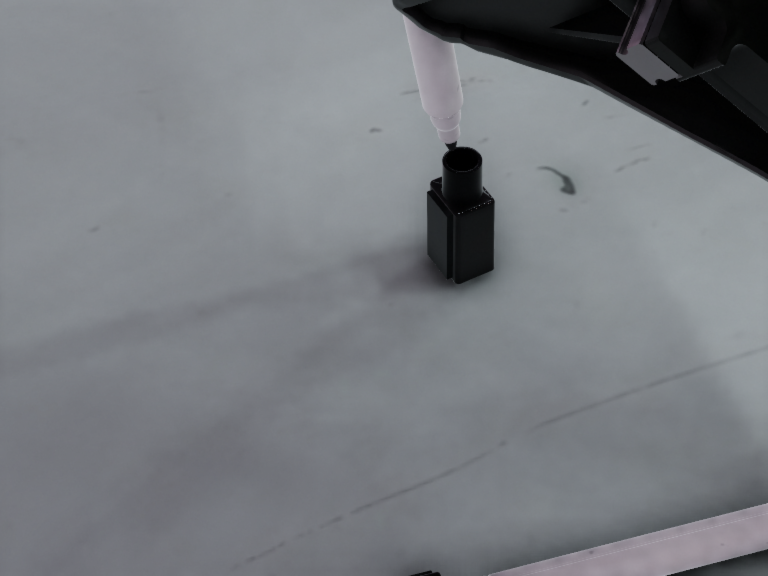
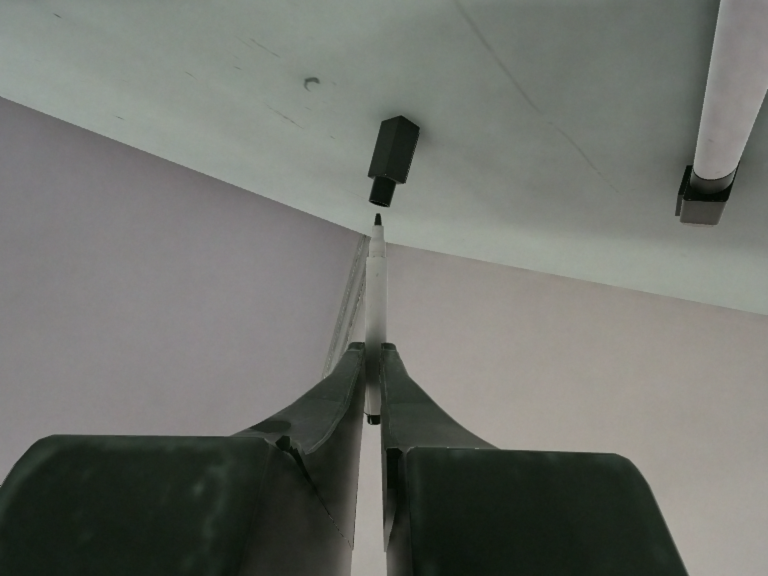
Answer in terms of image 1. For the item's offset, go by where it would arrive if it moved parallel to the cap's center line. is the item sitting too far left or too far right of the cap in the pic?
too far left
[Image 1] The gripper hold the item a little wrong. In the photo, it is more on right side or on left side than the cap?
Left side
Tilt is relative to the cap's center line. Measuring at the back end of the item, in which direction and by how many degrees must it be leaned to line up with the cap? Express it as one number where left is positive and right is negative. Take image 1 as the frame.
-6°
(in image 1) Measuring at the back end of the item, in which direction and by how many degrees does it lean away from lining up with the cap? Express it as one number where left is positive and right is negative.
+6°
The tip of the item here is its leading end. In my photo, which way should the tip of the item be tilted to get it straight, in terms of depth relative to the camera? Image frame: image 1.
Toward the camera
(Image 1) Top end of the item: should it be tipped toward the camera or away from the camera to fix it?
away
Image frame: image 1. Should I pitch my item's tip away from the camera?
No.
